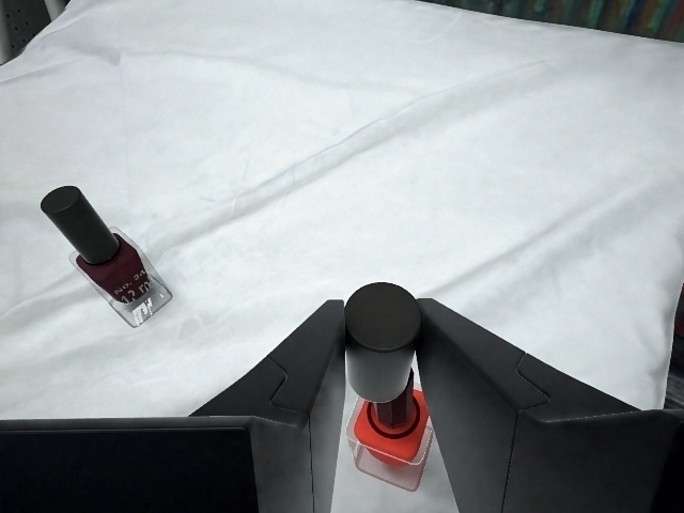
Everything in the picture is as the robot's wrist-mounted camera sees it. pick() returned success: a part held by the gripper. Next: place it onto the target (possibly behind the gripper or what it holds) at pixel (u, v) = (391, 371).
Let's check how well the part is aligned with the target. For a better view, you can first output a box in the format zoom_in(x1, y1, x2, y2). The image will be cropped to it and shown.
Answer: zoom_in(240, 270, 450, 480)
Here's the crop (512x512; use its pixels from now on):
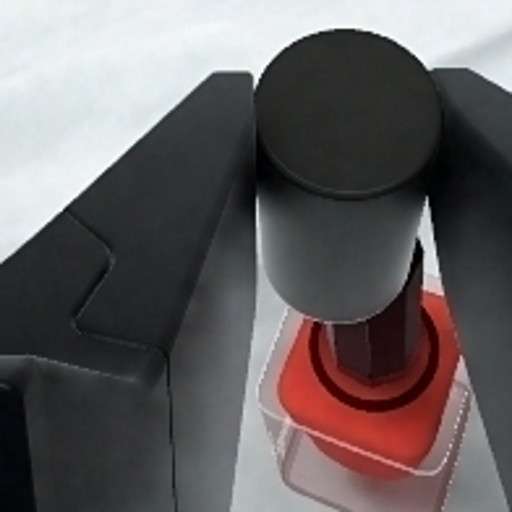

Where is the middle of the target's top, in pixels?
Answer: (369, 247)

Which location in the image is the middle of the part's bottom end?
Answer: (335, 250)

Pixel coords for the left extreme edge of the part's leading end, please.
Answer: (261, 251)

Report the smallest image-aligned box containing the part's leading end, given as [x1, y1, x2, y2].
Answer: [261, 180, 410, 324]

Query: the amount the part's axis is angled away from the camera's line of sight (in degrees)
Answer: 21°

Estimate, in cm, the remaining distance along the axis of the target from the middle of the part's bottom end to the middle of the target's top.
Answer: 0.62 cm

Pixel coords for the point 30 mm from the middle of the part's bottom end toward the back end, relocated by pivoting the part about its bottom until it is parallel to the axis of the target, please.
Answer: (322, 110)

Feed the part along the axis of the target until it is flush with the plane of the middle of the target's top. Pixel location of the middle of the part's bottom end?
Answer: (337, 272)

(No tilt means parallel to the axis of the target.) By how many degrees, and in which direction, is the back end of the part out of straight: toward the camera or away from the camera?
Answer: 4°, toward the camera

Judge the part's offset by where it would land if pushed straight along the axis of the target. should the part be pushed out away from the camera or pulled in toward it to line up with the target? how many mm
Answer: pushed out away from the camera, 2.9 mm

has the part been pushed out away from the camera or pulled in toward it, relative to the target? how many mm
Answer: pulled in toward the camera, 2.9 mm

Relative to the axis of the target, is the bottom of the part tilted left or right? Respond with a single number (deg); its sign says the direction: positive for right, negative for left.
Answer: -4

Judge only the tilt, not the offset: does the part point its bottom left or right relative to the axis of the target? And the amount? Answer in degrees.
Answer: left, 4°
